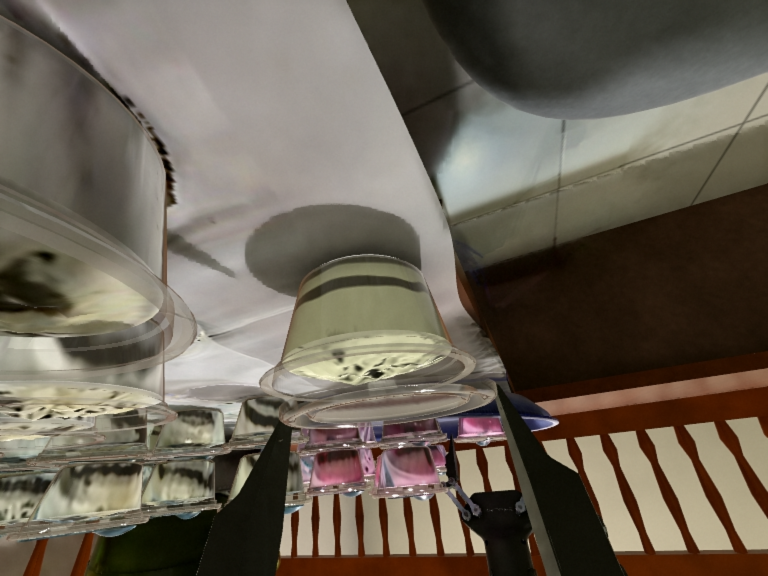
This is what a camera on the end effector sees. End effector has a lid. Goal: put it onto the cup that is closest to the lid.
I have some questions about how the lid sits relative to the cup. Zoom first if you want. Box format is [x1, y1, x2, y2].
[160, 126, 610, 576]
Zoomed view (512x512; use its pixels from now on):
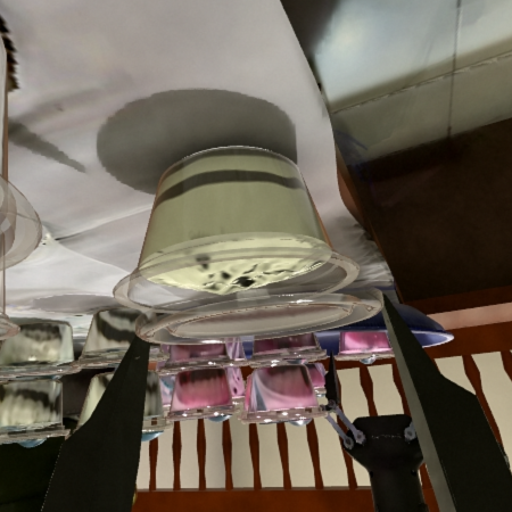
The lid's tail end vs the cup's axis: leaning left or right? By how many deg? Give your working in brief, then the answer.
Leading end at (260, 313)
10 mm back along its center line: (263, 345)
If it were straight, that would be at (263, 345)
The difference has a component of 0.1 px right
At about 3.07 px/mm, that's 0.1 / 3.07 = 0.0 mm
Its tail end leans asin(0.0 / 10) = 0° that way
=> 0 degrees
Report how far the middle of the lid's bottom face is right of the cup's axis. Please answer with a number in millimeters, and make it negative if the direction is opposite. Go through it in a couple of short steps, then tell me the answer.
Leading end at (260, 313), cup at (239, 291)
Gap along the axis ≈ 6.9 mm
Pushed straight on, it lands at (258, 293)
Its miss has a component of 18.2 px right
Scale that way ≈ 2.93 px/mm
Offset = 18.2 / 2.93 = 6.2 mm
=> +6.2
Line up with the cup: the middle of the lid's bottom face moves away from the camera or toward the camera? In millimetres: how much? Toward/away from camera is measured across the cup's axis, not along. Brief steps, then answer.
Leading end at (260, 313), cup at (239, 291)
Gap along the axis ≈ 6.9 mm
Pushed straight on, it lands at (258, 293)
Its miss has a component of 3.4 px away from the camera
Scale that way ≈ 0.61 px/mm
Offset = 3.4 / 0.61 = 5.6 mm
=> Toward, 5.6 mm
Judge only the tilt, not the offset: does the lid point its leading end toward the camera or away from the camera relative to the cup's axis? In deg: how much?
Away, 1 degree
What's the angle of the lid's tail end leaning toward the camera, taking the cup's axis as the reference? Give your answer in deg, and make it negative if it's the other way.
+1
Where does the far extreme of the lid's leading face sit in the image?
(259, 329)
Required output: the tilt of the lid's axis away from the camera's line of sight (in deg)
81 degrees
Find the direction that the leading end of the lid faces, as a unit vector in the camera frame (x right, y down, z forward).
[-0.10, -0.87, 0.48]
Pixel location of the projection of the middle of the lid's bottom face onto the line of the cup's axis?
(241, 313)
